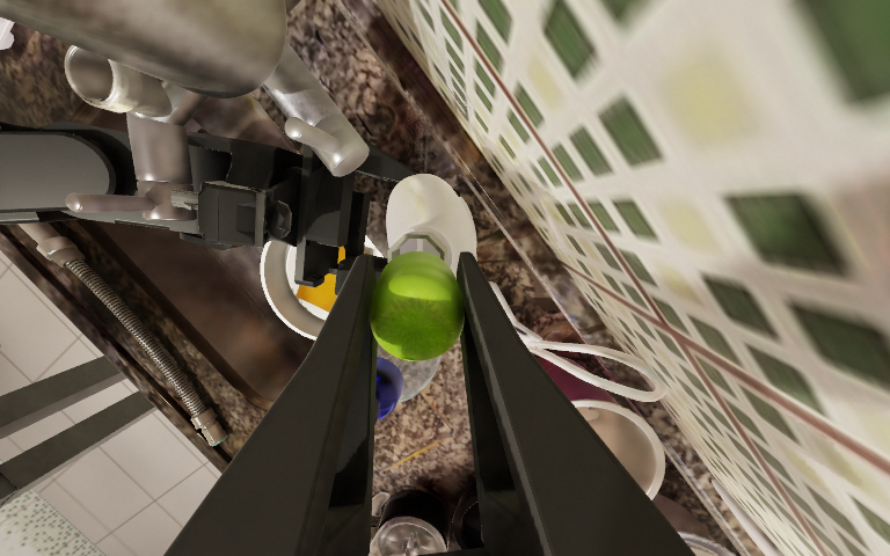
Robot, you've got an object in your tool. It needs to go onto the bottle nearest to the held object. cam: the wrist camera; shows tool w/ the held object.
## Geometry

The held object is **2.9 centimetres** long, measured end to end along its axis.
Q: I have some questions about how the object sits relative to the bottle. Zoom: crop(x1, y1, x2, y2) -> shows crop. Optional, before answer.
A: crop(300, 210, 490, 400)
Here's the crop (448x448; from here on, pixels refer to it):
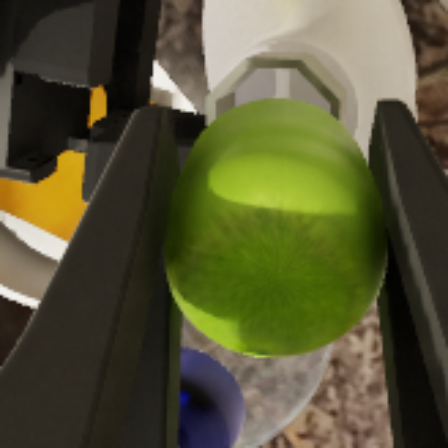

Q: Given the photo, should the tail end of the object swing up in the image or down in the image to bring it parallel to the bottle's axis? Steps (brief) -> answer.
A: Leading end at (276, 187)
20 mm back along its center line: (277, 244)
If it were straight, that would be at (245, 232)
The difference has a component of 12.4 px down in the image
At about 8.27 px/mm, that's 12.4 / 8.27 = 1.5 mm
Its tail end leans asin(1.5 / 20) = 4° that way, so its leading end points up in the image
=> Up

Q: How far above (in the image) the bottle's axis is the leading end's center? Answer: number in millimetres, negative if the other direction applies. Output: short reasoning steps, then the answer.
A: Leading end at (276, 187), bottle at (272, 126)
Gap along the axis ≈ 4.8 mm
Pushed straight on, it lands at (282, 179)
Its miss has a component of 53.1 px down in the image
Scale that way ≈ 6.63 px/mm
Offset = 53.1 / 6.63 = 8.0 mm
=> -8.0

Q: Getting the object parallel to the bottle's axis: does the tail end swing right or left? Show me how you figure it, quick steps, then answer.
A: Leading end at (276, 187)
20 mm back along its center line: (277, 244)
If it were straight, that would be at (245, 232)
The difference has a component of 31.5 px right
At about 8.56 px/mm, that's 31.5 / 8.56 = 3.7 mm
Its tail end leans asin(3.7 / 20) = 11° that way, so its leading end points left
=> Left

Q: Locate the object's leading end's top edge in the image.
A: (275, 96)

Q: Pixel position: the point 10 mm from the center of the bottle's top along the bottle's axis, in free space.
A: (258, 139)

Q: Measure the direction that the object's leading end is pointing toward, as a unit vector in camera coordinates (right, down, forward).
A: [-0.09, -0.29, 0.95]

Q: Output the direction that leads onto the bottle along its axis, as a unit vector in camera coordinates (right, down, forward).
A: [0.10, -0.22, 0.97]

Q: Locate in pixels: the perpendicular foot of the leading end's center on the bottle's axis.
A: (265, 132)

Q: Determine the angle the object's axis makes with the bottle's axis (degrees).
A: 11 deg
